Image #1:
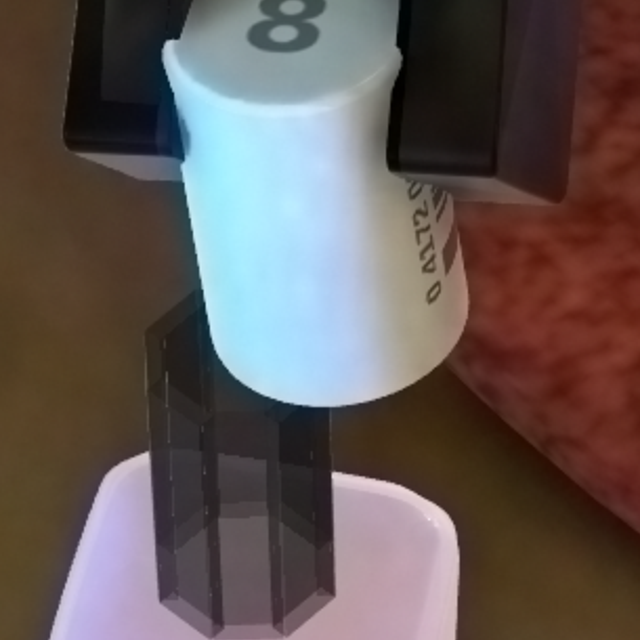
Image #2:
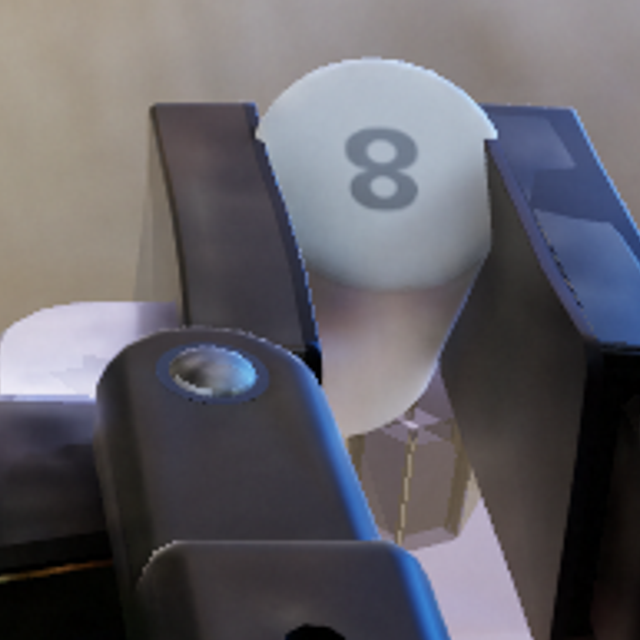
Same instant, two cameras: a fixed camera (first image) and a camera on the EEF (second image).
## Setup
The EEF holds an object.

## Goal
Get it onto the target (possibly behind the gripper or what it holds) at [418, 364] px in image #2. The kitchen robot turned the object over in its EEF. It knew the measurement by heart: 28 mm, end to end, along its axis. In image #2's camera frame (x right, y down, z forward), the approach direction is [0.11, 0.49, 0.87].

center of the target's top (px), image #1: (237, 355)
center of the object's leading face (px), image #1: (339, 315)
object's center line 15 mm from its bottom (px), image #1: (312, 157)
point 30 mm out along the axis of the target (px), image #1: (226, 59)
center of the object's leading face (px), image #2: (322, 326)
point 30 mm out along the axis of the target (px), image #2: (441, 183)
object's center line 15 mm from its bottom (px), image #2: (353, 246)
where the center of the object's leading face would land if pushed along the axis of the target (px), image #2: (321, 361)
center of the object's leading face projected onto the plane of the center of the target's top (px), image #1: (341, 376)

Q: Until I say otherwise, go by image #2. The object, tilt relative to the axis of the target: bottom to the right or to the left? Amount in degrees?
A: 7 deg left

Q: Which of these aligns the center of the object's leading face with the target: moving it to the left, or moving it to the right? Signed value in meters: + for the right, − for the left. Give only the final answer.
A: 0.007

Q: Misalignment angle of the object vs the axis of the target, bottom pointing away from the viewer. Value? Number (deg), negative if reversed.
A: 2

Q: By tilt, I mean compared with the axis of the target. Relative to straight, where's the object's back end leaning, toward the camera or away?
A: It's leaning toward the camera.
